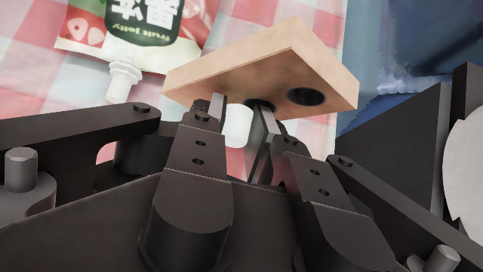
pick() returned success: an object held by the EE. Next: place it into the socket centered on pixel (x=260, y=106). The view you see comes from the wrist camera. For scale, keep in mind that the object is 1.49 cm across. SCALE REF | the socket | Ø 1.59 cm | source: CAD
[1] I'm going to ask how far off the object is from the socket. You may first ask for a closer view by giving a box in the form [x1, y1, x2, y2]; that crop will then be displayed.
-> [190, 50, 330, 190]
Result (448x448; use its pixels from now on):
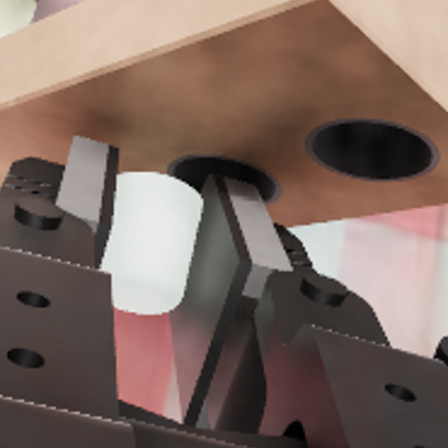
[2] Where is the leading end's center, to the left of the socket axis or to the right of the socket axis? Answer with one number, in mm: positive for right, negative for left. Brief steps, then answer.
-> Leading end at (154, 197), socket at (224, 182)
Gap along the axis ≈ 6.5 mm
Pushed straight in, it lands at (163, 158)
Its miss has a component of 63.9 px left
Scale that way ≈ 6.64 px/mm
Offset = 63.9 / 6.64 = 9.6 mm
So: -9.6
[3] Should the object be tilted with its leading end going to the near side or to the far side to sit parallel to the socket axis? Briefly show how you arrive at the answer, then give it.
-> If it were straight, the object would be seen about 67° from end-on
It's seen about 61° from end-on
Its tail end leans 67 - 61 = 6° to the near side, so its leading end points to the far side
So: Near side
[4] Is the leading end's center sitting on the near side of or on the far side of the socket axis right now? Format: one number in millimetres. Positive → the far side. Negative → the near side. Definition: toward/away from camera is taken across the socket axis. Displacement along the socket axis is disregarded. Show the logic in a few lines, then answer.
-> Leading end at (154, 197), socket at (224, 182)
Gap along the axis ≈ 6.5 mm
Pushed straight in, it lands at (163, 158)
Its miss has a component of 10.1 px to the near side
Scale that way ≈ 2.79 px/mm
Offset = 10.1 / 2.79 = 3.6 mm
So: -3.6
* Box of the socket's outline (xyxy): [172, 157, 275, 204]
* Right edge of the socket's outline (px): (275, 193)
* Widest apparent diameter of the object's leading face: 102 px
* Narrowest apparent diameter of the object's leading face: 49 px
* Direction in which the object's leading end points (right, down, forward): [0.18, -0.89, 0.42]
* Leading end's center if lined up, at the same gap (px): (216, 220)
